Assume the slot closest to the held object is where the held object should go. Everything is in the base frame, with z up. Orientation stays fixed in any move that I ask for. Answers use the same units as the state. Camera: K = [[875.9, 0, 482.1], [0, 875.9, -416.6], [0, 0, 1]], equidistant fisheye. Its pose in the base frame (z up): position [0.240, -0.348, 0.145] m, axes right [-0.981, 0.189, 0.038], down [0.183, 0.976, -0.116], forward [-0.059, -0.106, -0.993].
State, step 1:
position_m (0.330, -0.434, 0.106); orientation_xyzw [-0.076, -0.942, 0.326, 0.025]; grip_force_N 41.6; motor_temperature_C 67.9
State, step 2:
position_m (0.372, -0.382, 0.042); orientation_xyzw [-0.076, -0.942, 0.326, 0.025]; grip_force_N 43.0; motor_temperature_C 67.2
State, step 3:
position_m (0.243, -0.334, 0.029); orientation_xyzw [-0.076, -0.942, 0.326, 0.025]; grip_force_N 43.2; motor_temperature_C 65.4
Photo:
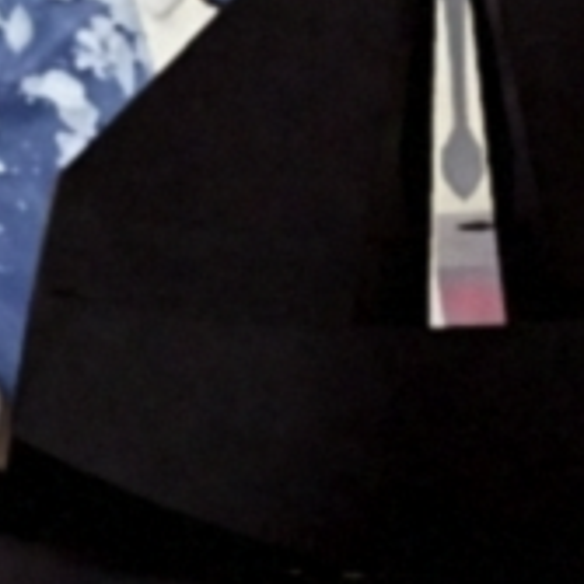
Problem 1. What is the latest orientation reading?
[-0.076, -0.942, 0.326, 0.025]
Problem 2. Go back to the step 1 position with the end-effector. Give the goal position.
(0.330, -0.434, 0.106)
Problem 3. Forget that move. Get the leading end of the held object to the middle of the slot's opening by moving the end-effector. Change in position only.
(-0.001, 0.009, -0.004)
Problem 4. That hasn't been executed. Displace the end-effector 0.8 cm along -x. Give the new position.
(0.235, -0.334, 0.029)
